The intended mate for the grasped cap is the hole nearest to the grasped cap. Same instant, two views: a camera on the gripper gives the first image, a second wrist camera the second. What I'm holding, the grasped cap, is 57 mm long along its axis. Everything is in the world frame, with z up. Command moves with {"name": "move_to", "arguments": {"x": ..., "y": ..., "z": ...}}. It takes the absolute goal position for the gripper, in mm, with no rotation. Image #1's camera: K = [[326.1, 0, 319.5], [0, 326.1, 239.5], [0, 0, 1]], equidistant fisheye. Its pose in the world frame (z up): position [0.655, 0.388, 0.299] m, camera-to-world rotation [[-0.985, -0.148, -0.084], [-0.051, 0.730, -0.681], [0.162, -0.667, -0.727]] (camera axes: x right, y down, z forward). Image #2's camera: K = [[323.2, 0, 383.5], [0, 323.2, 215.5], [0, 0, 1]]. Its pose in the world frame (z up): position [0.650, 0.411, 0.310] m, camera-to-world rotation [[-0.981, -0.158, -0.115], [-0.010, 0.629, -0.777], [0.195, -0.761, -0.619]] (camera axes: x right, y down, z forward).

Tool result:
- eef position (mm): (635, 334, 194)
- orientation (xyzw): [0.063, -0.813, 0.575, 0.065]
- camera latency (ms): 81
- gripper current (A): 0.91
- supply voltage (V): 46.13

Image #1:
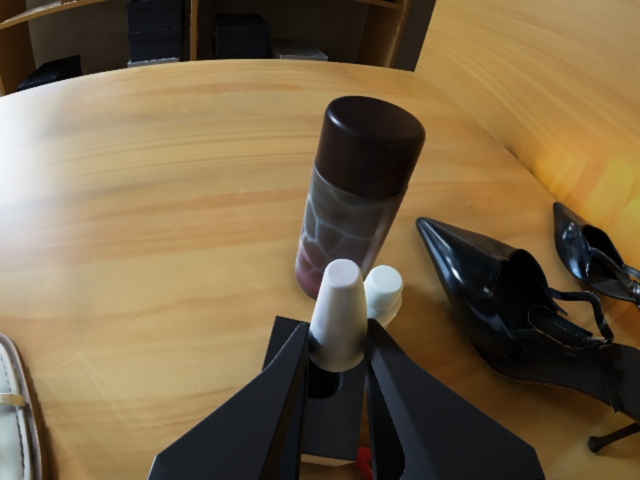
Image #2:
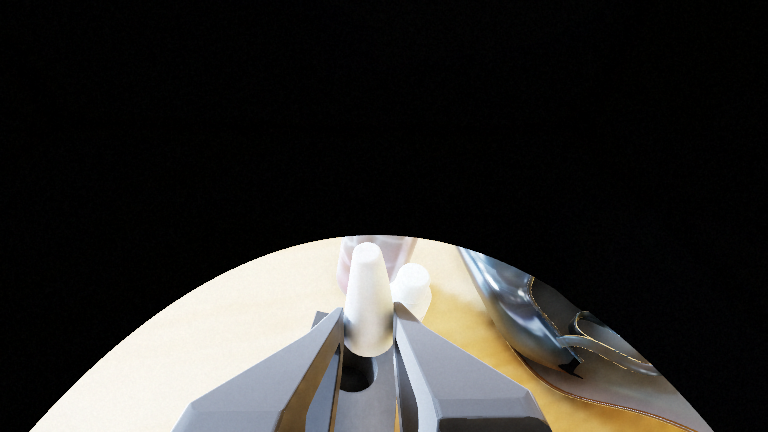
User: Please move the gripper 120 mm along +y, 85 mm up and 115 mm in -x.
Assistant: {"name": "move_to", "arguments": {"x": 520, "y": 454, "z": 279}}
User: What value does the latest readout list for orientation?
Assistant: [0.063, -0.813, 0.575, 0.065]
